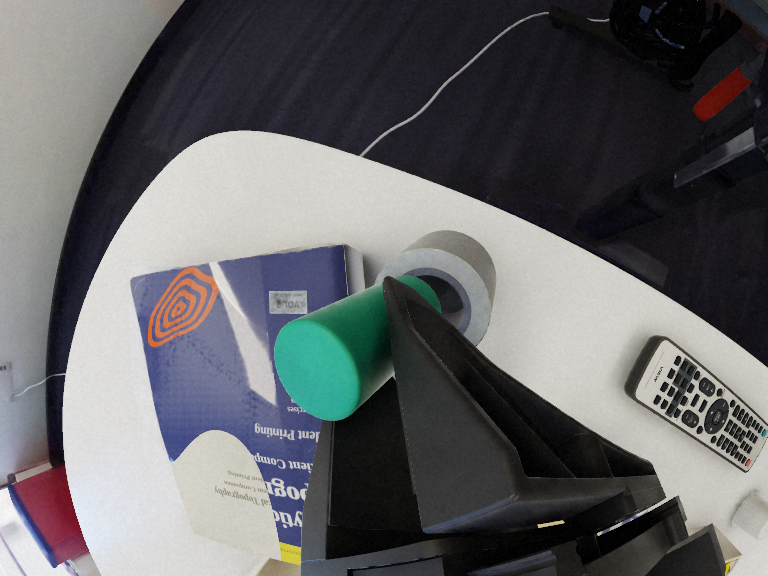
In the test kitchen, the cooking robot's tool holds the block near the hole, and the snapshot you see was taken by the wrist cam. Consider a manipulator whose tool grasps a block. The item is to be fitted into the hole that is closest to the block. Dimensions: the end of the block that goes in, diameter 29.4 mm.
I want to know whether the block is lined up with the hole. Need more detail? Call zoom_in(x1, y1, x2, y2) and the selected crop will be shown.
zoom_in(310, 150, 620, 460)
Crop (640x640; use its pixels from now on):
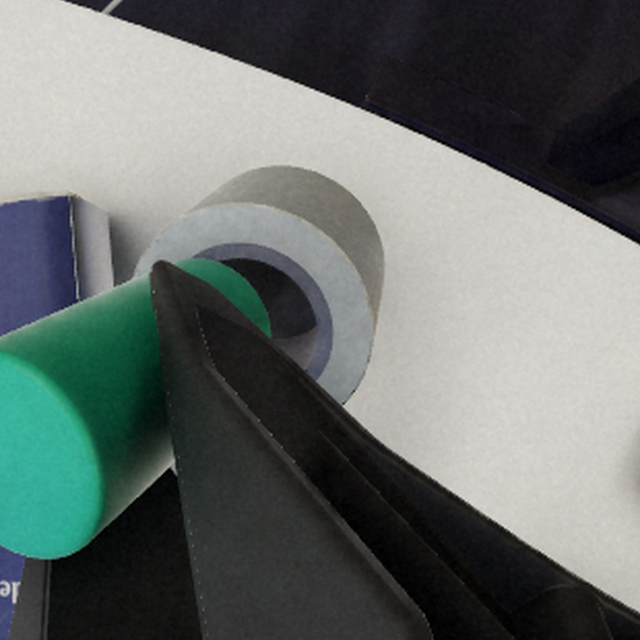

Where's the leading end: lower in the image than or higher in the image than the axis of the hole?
Higher

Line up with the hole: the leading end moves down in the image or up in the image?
Down

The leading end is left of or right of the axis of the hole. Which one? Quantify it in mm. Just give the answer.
Left, 6.0 mm

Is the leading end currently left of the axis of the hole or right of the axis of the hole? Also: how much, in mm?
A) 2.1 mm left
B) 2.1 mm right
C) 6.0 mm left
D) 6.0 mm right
C

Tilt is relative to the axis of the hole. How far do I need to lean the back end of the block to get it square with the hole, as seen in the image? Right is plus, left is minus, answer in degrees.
7°

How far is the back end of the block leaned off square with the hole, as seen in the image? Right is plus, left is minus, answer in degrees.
-7°

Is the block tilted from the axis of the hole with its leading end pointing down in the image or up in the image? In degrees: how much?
Down, 6 deg
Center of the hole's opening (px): [245, 328]
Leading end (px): [202, 330]
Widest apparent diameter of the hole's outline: 146 px
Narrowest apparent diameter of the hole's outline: 130 px
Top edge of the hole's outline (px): [249, 258]
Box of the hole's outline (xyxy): [176, 258, 317, 393]
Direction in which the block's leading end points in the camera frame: [0.47, -0.21, 0.86]
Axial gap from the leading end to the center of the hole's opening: 10.9 mm
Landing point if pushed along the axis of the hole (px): [218, 310]
